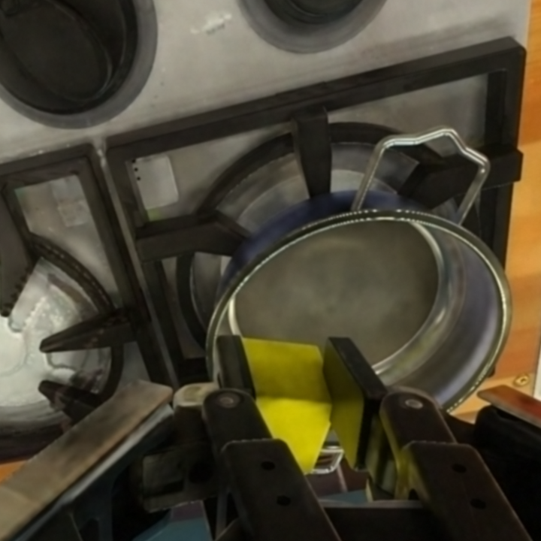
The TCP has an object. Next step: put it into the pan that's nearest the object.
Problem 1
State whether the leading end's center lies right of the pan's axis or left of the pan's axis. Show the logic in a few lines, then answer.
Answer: Leading end at [263, 375], pan at [355, 349]
Gap along the axis ≈ 4.3 mm
Pushed straight in, it lands at [262, 367]
Its miss has a component of 94.5 px left
Scale that way ≈ 3.04 px/mm
Offset = 94.5 / 3.04 = 31.1 mm
So: Left

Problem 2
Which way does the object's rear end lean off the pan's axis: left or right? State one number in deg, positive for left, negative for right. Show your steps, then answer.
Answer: Leading end at [263, 375]
20 mm back along its center line: [272, 417]
If it were straight, that would be at [272, 418]
The difference has a component of 0.8 px right
At about 3.29 px/mm, that's 0.8 / 3.29 = 0.2 mm
Its rear end leans asin(0.2 / 20) = 1° that way, so its leading end points left
So: -1

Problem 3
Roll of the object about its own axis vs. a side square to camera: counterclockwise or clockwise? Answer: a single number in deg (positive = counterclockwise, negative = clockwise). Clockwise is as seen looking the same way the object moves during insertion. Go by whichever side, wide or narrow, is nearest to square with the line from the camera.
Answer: -22

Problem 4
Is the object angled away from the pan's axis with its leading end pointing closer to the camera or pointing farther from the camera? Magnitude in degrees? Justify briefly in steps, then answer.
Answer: Leading end at [263, 375]
20 mm back along its center line: [272, 417]
If it were straight, that would be at [272, 418]
The difference has a component of 1.0 px closer to the camera
At about 2.37 px/mm, that's 1.0 / 2.37 = 0.4 mm
Its rear end leans asin(0.4 / 20) = 1° that way, so its leading end points farther from the camera
So: Farther, 1°

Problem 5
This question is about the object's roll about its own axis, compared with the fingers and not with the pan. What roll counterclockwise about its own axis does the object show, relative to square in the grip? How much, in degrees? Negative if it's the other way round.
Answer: -7

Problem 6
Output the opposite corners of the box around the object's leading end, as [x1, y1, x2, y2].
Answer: [213, 335, 318, 412]

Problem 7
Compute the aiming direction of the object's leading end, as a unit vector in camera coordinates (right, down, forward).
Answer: [-0.02, -0.56, 0.83]

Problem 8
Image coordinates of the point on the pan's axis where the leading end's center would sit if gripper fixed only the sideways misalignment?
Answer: [359, 357]

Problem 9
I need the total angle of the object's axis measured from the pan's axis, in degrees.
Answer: 1°
